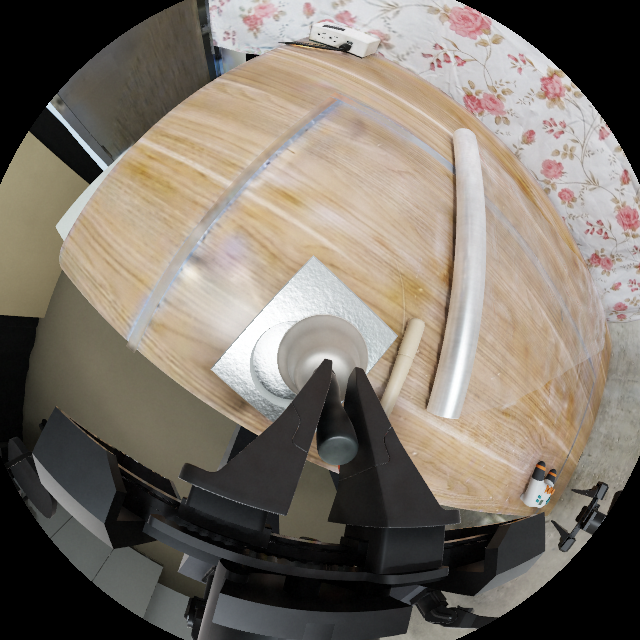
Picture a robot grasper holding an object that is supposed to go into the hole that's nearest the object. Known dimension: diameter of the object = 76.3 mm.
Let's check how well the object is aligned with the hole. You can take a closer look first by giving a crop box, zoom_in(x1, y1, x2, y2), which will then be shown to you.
zoom_in(200, 240, 520, 560)
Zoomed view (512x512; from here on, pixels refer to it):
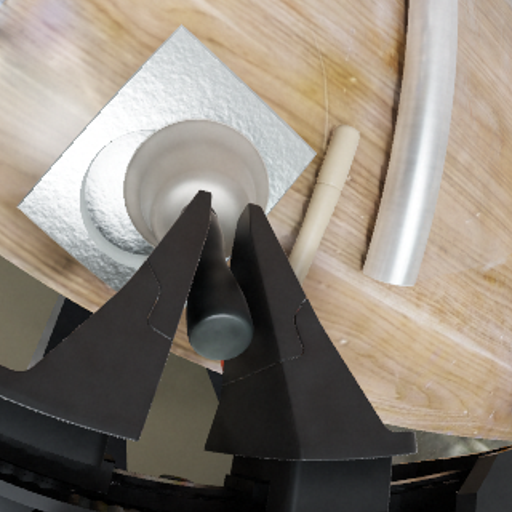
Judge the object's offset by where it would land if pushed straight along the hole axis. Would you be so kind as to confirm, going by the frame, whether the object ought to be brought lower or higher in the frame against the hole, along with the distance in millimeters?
Lower, 6 mm
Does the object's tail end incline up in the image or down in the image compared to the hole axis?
down
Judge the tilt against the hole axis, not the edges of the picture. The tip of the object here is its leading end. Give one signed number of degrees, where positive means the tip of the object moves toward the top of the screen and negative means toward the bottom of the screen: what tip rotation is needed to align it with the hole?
-7
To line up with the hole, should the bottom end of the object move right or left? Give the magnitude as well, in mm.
23 mm left
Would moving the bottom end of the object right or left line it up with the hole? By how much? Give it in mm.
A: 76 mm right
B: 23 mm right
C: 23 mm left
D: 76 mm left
C
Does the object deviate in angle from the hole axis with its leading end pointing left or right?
right
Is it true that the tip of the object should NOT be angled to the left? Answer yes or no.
no
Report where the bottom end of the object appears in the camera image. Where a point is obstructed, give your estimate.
[196, 191]
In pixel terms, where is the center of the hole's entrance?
[151, 201]
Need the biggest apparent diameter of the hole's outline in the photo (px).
143
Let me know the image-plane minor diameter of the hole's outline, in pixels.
140
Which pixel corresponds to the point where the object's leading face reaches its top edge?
[197, 117]
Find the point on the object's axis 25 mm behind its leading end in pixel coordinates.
[198, 204]
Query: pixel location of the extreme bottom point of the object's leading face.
[196, 258]
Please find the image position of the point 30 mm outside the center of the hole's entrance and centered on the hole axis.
[154, 211]
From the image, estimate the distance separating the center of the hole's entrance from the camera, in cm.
20.5 cm
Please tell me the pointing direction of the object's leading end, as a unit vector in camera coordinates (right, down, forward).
[-0.03, -0.08, 1.00]
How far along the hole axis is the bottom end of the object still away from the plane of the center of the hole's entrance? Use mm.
Can't tell exactly from nearly end-on: probably 0 to 16 mm. A side view would settle it.
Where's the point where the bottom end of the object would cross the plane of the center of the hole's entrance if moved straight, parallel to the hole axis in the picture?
[194, 189]
